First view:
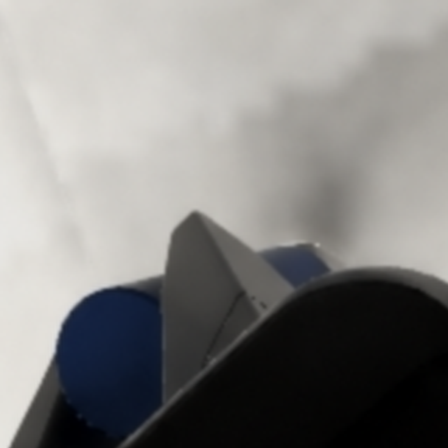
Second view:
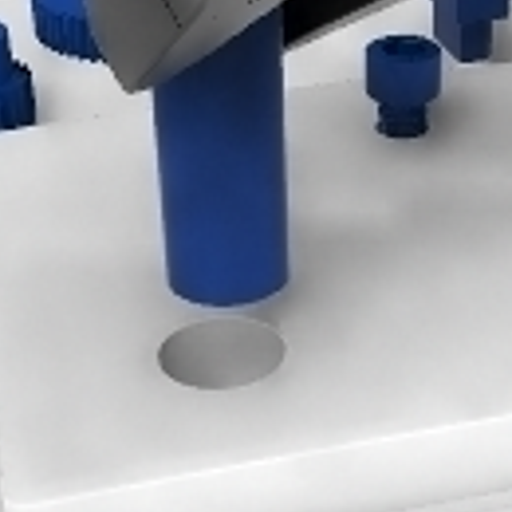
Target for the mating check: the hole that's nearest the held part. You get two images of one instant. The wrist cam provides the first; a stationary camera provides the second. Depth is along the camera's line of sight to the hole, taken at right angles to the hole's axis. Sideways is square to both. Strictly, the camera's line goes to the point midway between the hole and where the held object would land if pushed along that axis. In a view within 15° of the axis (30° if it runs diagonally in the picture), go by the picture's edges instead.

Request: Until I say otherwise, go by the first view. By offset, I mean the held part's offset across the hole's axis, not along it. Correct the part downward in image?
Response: Yes
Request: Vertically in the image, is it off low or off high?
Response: High
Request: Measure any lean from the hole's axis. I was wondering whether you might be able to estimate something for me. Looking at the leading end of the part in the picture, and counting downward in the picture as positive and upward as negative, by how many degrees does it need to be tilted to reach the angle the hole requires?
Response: -4°
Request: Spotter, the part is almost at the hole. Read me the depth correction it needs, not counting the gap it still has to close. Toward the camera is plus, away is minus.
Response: -2.0 mm
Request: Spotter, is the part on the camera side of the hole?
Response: Yes
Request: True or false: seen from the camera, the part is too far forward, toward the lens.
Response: True
